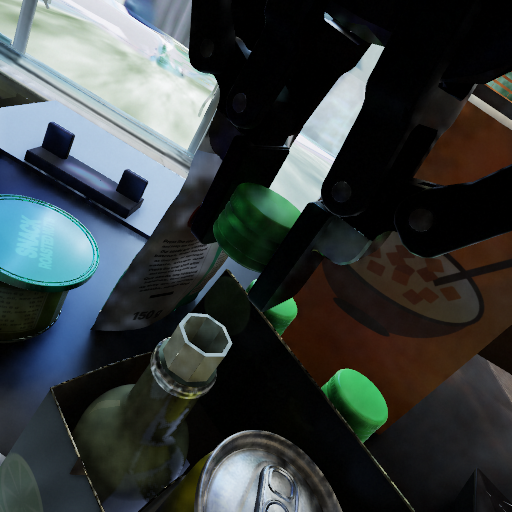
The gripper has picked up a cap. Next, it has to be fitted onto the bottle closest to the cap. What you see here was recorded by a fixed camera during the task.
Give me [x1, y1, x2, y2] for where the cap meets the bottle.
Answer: [70, 150, 310, 390]
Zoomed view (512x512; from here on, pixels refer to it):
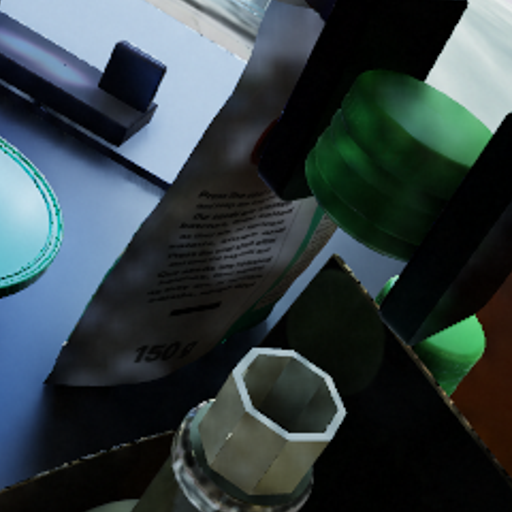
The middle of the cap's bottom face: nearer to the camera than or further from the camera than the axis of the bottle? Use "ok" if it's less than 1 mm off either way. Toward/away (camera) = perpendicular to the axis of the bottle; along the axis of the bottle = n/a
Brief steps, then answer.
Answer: Leading end at (377, 210), bottle at (291, 392)
Gap along the axis ≈ 35.0 mm
Pushed straight on, it lands at (273, 368)
Its miss has a component of 10.0 px further from the camera
Scale that way ≈ 3.89 px/mm
Offset = 10.0 / 3.89 = 2.6 mm
Answer: Further
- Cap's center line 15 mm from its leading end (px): (430, 130)
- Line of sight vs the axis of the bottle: 51°
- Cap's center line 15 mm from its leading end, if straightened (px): (430, 130)
